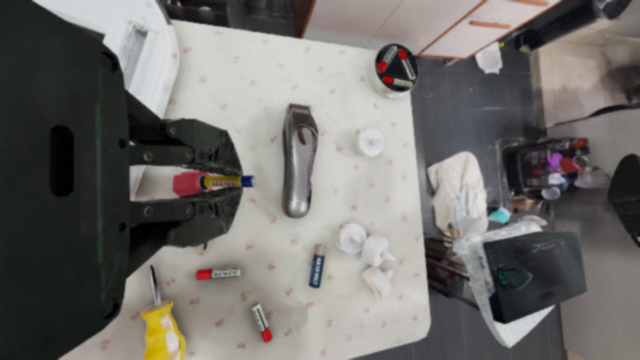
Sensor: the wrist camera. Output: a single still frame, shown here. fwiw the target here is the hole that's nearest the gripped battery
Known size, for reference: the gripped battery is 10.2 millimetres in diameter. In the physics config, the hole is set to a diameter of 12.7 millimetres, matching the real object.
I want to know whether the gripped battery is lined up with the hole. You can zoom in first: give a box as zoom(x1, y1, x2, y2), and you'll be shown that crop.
zoom(160, 150, 260, 250)
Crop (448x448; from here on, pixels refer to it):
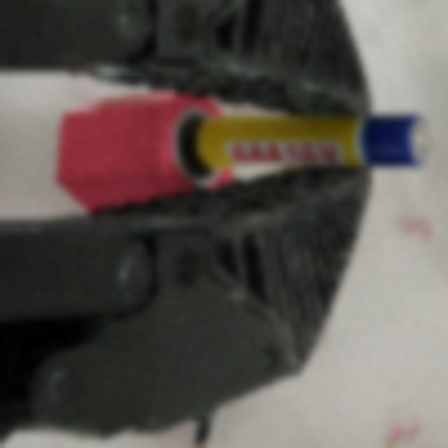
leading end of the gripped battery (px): [211, 142]
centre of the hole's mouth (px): [199, 146]
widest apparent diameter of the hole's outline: 65 px
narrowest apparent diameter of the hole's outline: 42 px
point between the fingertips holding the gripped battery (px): [336, 141]
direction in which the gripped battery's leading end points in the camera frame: [-0.98, 0.01, 0.18]
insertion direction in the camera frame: [-0.98, 0.12, 0.16]
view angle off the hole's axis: 54.7 deg
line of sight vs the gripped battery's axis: 53.9 deg
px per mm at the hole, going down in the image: 5.1
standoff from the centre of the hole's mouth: 4 mm
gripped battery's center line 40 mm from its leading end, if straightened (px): [403, 116]
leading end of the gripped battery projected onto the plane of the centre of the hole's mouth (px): [193, 144]
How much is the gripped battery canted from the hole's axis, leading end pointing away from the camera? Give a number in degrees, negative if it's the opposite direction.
+1.7
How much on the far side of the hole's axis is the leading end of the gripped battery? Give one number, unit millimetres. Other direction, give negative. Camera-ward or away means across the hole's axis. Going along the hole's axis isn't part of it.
-2
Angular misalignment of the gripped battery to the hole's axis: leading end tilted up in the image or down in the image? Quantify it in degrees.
up, 6.4 deg
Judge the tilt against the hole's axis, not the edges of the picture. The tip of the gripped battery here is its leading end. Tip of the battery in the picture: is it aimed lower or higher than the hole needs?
higher
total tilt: 6.6 deg
